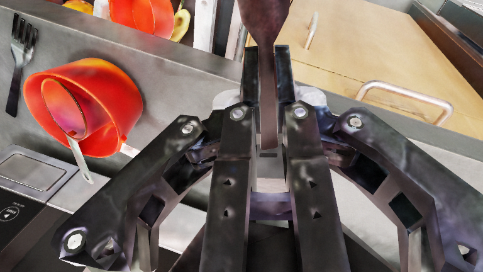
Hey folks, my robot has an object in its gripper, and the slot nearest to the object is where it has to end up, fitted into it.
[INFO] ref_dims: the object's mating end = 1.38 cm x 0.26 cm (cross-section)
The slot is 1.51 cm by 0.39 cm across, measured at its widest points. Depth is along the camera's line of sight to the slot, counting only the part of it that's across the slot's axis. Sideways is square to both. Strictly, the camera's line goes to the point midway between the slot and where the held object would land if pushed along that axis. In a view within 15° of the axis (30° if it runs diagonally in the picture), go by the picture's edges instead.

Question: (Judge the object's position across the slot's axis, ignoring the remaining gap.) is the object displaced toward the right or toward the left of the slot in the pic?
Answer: toward the right
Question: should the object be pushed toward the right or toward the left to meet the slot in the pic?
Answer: toward the left
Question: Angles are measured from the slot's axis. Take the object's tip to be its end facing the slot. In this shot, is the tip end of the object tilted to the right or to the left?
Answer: It's tilted to the left.
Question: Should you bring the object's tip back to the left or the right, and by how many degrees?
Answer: The right, 11°
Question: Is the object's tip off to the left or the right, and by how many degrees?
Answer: The left, 11°
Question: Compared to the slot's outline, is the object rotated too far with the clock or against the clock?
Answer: against
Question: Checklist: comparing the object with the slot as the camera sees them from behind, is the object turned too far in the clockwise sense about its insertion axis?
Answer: No
